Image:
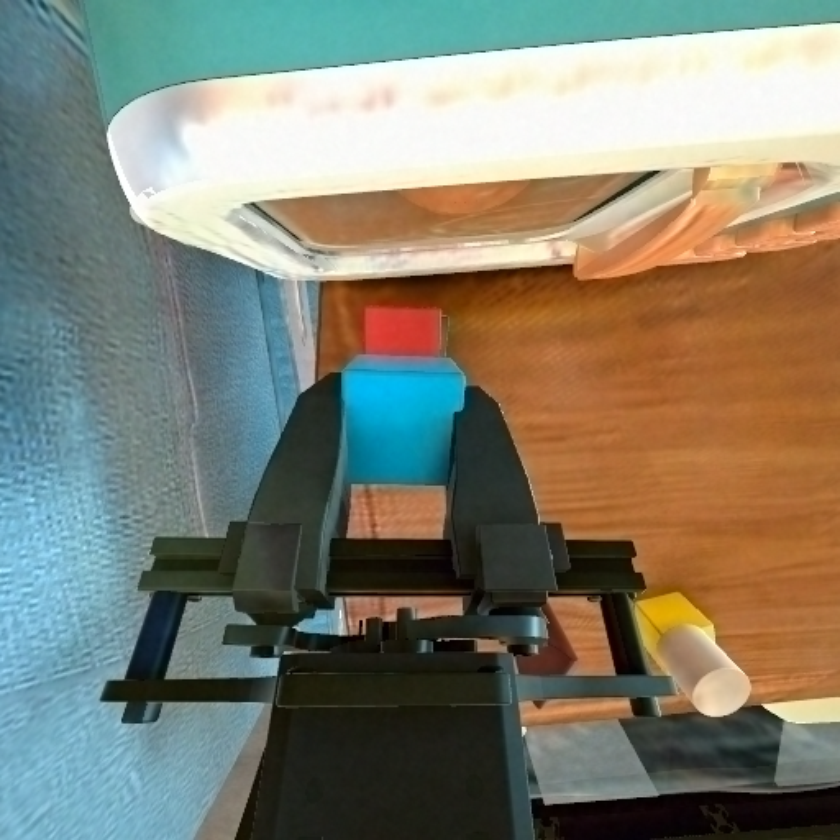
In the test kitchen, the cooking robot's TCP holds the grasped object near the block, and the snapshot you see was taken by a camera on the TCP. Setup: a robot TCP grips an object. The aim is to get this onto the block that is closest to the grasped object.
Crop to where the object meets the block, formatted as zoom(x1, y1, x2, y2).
zoom(180, 230, 490, 540)
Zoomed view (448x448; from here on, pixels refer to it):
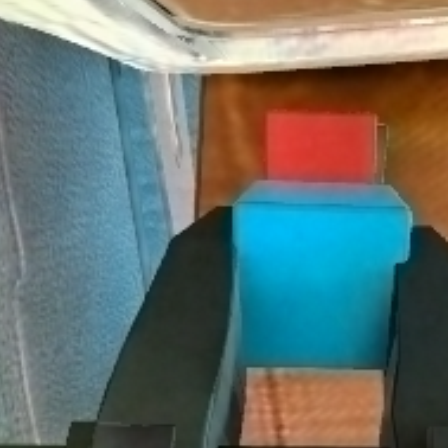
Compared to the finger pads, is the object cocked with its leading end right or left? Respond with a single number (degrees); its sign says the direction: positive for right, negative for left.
0
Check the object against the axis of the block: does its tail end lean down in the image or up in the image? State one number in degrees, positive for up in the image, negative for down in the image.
-3
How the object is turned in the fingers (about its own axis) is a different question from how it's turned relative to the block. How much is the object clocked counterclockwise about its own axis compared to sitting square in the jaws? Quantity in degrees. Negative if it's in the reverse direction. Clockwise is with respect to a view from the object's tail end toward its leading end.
-1
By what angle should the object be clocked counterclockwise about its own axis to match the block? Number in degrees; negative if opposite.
1
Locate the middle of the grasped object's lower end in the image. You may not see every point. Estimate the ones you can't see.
[320, 250]
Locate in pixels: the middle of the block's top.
[319, 226]
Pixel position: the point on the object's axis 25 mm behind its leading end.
[320, 285]
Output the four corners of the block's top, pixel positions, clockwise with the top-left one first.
[262, 110], [377, 112], [371, 332], [265, 332]
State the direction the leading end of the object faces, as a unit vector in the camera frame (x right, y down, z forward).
[-0.04, -0.28, 0.96]
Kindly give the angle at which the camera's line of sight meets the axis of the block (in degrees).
8°
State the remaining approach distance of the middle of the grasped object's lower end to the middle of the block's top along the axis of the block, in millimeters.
Can't tell exactly from nearly end-on: about 31 to 48 mm. A look from the side would settle it.
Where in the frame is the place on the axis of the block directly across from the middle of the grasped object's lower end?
[318, 249]
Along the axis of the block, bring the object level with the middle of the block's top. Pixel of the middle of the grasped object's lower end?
[321, 227]
